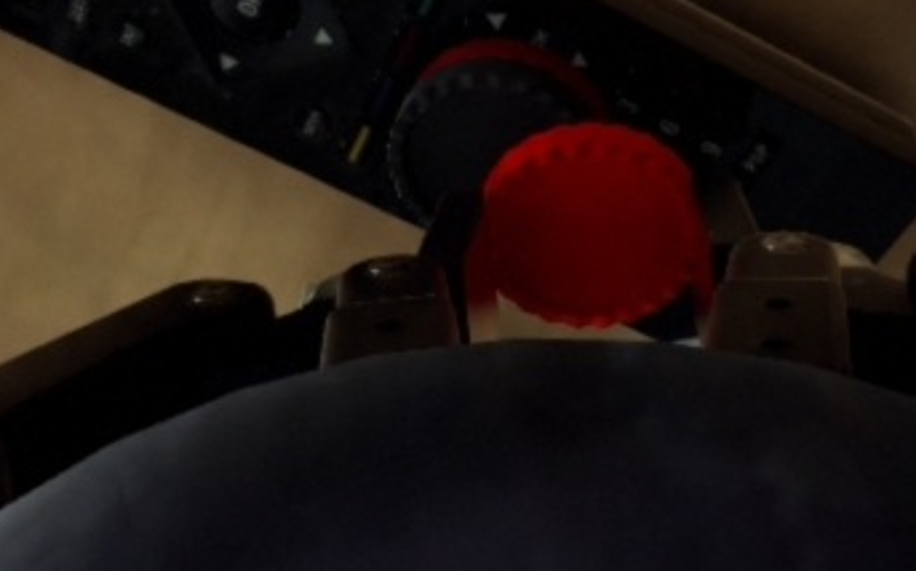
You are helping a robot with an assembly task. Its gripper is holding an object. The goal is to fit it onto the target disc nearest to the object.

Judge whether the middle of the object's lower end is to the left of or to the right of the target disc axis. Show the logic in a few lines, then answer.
Leading end at [590, 216], target disc at [492, 170]
Gap along the axis ≈ 7.9 mm
Pushed straight on, it lands at [596, 186]
Its miss has a component of 104.3 px right
Scale that way ≈ 6.56 px/mm
Offset = 104.3 / 6.56 = 15.9 mm
Answer: Right
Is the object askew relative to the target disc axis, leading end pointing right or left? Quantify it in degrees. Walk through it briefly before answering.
Leading end at [590, 216]
10 mm back along its center line: [591, 257]
If it were straight, that would be at [581, 257]
The difference has a component of 9.9 px right
At about 7.09 px/mm, that's 9.9 / 7.09 = 1.4 mm
Its rear end leans asin(1.4 / 10) = 8° that way, so its leading end points left
Answer: Left, 8°
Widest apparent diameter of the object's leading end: 224 px
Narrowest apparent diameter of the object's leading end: 181 px
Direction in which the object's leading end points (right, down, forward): [-0.02, -0.59, 0.81]
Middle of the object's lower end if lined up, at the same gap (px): [483, 199]
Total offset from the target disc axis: 16.0 mm
